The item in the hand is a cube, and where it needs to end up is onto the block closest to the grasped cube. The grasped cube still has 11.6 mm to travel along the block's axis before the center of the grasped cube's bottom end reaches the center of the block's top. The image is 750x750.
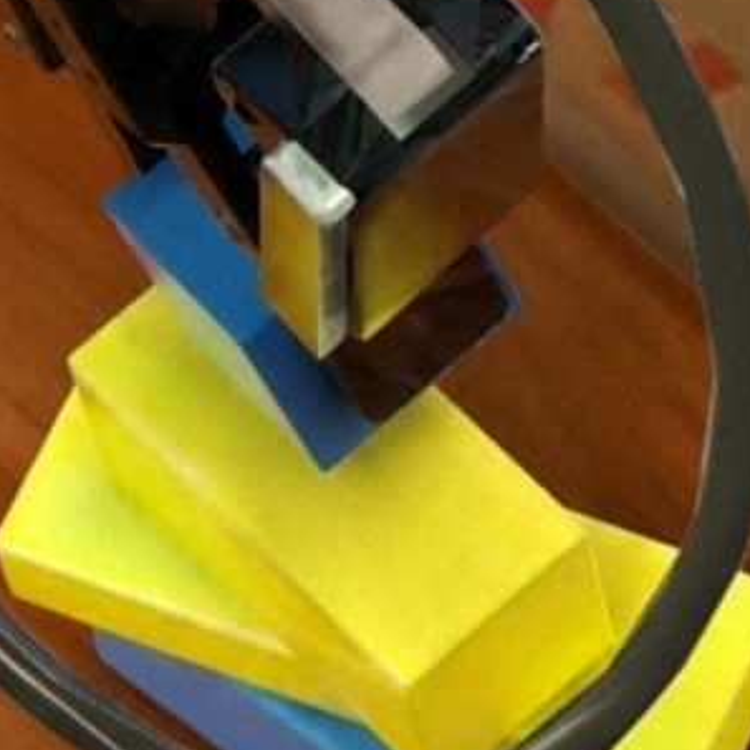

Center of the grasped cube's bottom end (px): [355, 320]
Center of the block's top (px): [324, 442]
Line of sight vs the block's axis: 29°
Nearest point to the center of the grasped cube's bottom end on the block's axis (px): [311, 395]
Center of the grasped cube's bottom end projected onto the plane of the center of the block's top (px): [368, 368]
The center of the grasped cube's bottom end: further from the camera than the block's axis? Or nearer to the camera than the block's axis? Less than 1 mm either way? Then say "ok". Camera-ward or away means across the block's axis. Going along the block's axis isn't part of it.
Further
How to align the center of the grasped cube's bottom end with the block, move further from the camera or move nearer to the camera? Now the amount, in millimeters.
8 mm nearer
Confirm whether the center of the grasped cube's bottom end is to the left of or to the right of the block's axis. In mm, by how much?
7 mm right
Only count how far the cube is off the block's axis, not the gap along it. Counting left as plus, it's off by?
-7 mm
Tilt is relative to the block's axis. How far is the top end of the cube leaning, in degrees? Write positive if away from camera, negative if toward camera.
+7°
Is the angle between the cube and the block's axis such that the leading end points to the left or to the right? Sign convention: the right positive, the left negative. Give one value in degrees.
10
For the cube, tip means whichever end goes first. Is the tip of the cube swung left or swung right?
It's swung right.
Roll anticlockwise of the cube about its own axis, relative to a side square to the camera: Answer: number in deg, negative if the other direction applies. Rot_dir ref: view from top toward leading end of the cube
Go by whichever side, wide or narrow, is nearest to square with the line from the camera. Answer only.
10
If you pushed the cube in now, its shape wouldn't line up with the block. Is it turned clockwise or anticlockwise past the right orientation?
It's turned clockwise past it.
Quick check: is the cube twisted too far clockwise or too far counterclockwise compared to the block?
clockwise
